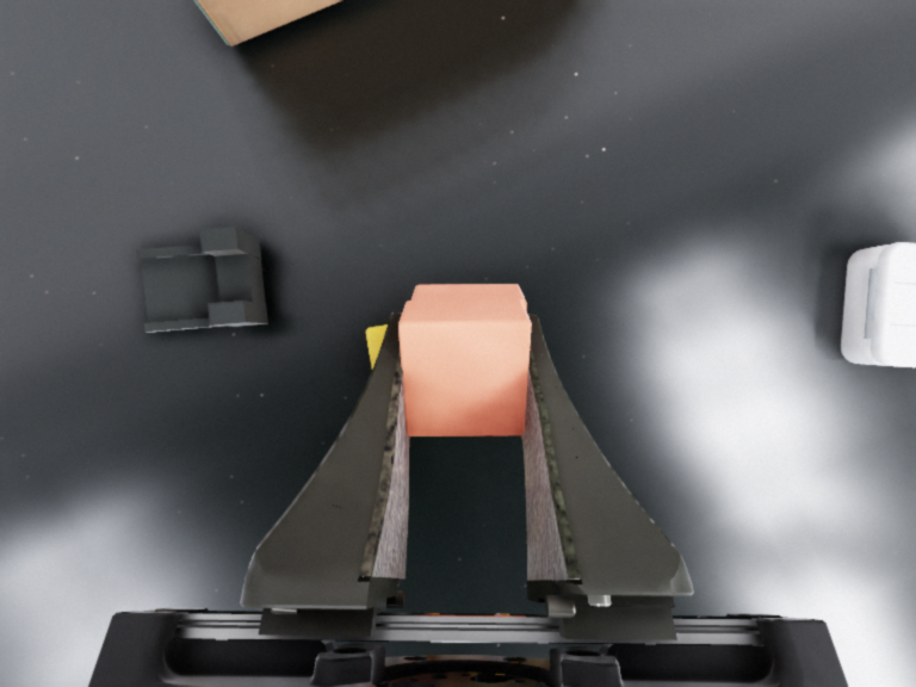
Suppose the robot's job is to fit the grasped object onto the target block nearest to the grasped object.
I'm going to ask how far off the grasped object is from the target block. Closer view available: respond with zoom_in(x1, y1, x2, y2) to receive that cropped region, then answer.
zoom_in(280, 200, 600, 520)
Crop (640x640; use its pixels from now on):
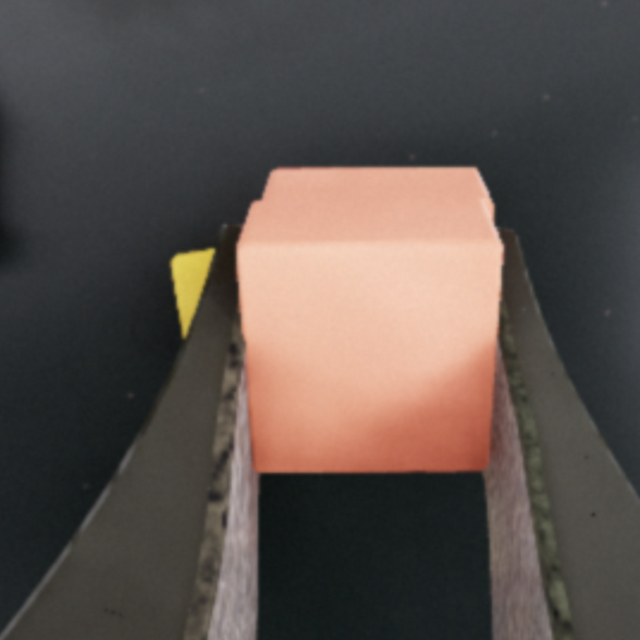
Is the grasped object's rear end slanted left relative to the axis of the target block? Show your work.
Leading end at x=374, y=268
30 mm back along its center line: x=378, y=356
If it were straight, that would be at x=395, y=269
The difference has a component of 14.8 px left
At about 7.49 px/mm, that's 14.8 / 7.49 = 2.0 mm
Its rear end leans asin(2.0 / 30) = 4° that way, so its leading end points right
So: Yes
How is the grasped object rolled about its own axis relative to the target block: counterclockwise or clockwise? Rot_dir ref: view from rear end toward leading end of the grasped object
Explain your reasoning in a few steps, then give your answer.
Across its leading end, its midline runs from x=275, y=269 to x=473, y=267
Matched to the target block, that would run from x=276, y=281 to x=473, y=254
So it's rolled about 8° clockwise
So: Clockwise
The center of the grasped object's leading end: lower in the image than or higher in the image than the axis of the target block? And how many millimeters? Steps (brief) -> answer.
Leading end at x=374, y=268, target block at x=285, y=335
Gap along the axis ≈ 9.1 mm
Pushed straight on, it lands at x=369, y=267
Its miss has a component of 67.3 px toward the top of the picture
Scale that way ≈ 5.65 px/mm
Offset = 67.3 / 5.65 = 11.9 mm
So: 11.9 mm higher
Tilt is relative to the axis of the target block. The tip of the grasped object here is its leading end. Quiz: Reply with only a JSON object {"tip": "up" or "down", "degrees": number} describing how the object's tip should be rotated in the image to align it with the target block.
{"tip": "down", "degrees": 23}
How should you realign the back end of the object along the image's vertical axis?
Tilt it up
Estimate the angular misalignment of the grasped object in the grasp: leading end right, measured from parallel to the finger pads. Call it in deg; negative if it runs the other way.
-1
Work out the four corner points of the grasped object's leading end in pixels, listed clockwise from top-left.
x=269, y=167, x=478, y=165, x=468, y=358, x=280, y=360
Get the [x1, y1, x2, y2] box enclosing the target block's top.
[167, 222, 400, 449]
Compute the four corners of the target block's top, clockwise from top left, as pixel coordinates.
x=167, y=255, x=369, y=222, x=400, y=413, x=201, y=449
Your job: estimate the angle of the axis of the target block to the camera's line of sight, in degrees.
5
